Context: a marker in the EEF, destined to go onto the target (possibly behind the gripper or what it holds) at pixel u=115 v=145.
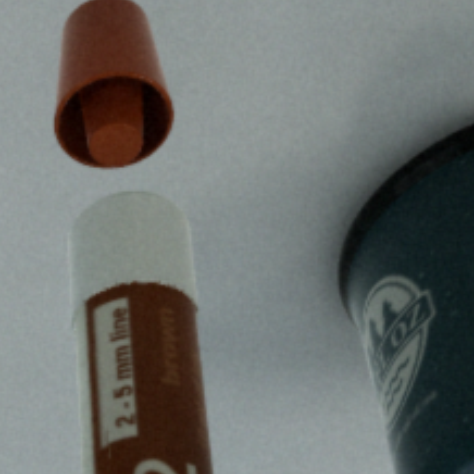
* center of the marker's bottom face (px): (127, 229)
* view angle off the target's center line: 40.3°
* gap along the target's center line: 18.5 mm
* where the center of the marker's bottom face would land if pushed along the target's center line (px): (119, 146)
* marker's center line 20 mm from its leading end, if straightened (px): (137, 331)

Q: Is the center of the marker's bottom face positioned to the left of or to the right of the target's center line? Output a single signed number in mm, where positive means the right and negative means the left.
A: 0.6
